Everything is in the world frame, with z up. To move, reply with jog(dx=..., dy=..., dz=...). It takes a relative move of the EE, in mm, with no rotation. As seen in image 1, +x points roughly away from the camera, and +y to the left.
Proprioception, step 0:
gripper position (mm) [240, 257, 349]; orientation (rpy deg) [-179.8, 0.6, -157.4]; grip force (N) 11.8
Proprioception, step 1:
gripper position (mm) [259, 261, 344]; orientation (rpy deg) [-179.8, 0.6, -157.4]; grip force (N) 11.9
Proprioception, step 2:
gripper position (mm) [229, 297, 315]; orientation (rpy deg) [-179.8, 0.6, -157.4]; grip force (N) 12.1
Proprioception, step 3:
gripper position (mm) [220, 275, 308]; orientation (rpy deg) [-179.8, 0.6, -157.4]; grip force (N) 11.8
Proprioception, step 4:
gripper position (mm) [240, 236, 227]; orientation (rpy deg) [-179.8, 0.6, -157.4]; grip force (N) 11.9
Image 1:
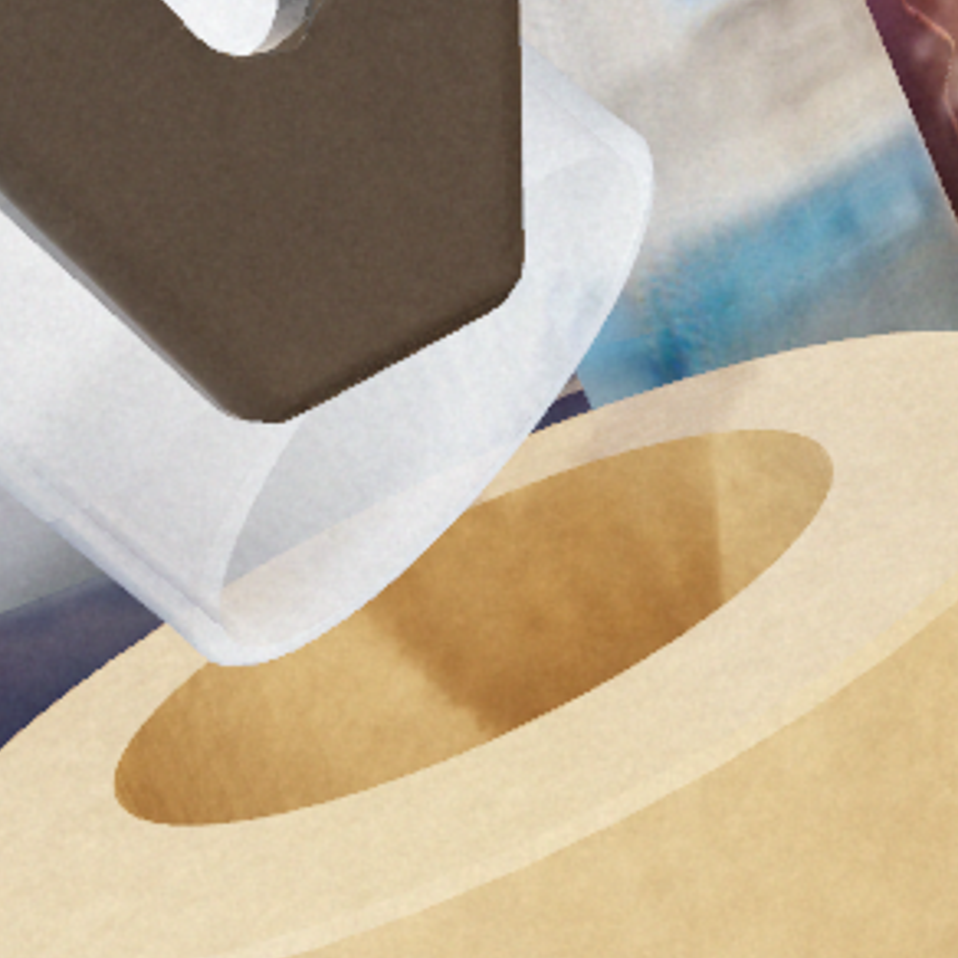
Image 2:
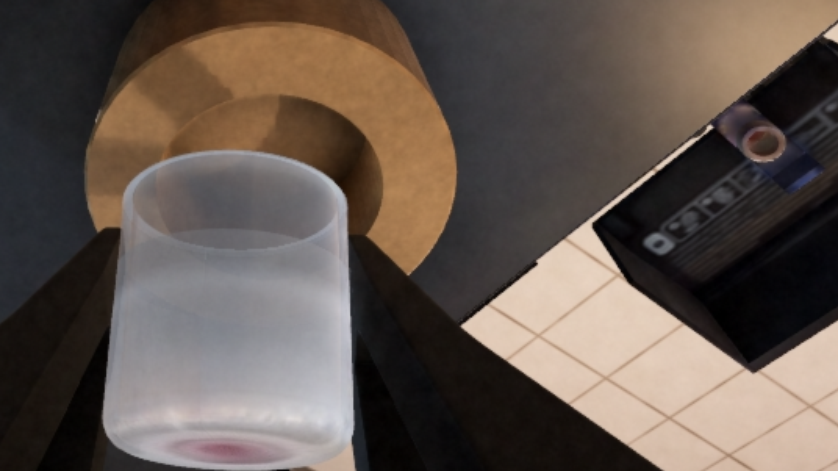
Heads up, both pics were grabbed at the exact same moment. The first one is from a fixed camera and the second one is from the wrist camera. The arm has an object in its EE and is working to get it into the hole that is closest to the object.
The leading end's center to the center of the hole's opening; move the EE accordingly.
jog(dx=-7, dy=2, dz=-10)
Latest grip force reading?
11.9 N
